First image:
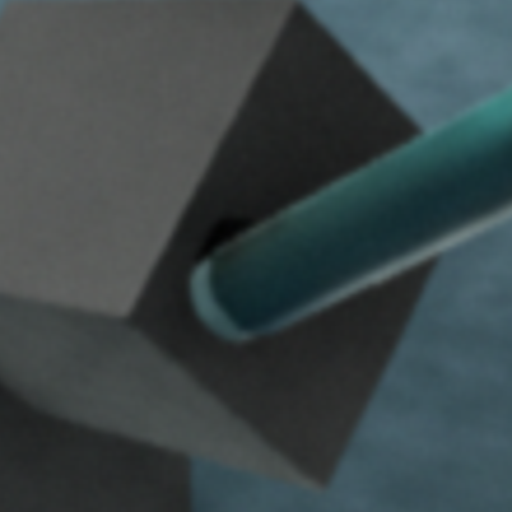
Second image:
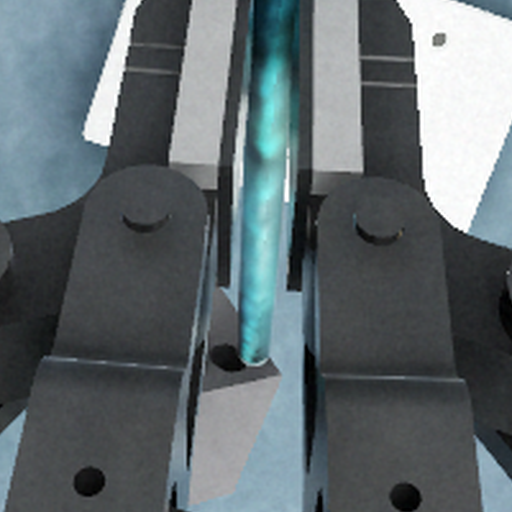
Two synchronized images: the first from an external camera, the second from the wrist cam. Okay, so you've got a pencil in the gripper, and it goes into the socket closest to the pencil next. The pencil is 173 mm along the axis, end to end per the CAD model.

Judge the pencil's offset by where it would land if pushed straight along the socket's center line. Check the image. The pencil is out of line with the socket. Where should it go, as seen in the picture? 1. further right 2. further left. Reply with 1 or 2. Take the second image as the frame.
2
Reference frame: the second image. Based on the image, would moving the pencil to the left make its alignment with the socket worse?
No
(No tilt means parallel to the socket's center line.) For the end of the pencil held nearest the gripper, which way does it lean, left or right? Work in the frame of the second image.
left
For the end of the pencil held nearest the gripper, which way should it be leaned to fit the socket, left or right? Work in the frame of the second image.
right
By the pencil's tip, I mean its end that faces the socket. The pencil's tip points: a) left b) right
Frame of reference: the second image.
b
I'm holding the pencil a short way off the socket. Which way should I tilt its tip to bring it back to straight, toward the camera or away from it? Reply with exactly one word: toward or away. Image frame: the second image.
toward
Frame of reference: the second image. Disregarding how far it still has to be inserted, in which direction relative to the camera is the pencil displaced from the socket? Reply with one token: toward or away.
away
